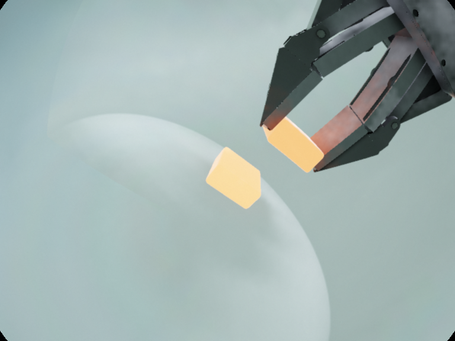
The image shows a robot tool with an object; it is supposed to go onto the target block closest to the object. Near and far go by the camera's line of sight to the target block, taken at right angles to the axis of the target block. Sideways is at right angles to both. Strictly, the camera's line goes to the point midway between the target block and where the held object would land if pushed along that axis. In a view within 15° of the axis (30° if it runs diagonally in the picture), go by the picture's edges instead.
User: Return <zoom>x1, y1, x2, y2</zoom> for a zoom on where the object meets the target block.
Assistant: <zoom>170, 80, 330, 240</zoom>
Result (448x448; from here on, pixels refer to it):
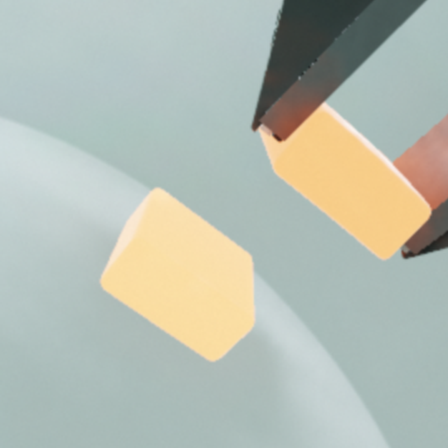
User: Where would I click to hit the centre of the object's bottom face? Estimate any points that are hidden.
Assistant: (316, 189)
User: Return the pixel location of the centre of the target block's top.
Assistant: (203, 248)
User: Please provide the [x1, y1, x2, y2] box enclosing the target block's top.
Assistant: [135, 182, 258, 325]
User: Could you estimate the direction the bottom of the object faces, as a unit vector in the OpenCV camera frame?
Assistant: [-0.59, 0.69, 0.43]
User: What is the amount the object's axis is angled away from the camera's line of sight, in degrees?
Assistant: 81°
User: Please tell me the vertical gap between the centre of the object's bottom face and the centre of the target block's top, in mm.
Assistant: 25.9 mm
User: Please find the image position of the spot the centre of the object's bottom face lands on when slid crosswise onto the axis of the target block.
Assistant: (281, 161)
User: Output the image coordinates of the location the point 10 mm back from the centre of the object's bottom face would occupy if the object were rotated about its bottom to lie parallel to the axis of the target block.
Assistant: (348, 155)
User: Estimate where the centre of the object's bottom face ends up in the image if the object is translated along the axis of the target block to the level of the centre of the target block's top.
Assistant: (237, 273)
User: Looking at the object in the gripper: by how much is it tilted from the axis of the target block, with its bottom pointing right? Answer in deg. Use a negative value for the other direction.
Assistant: 0
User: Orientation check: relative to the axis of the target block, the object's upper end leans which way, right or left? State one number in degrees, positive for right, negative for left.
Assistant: 0
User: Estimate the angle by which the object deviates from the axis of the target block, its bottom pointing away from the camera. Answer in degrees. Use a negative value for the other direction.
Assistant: -1
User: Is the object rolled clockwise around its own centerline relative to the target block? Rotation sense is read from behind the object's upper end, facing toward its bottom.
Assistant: No
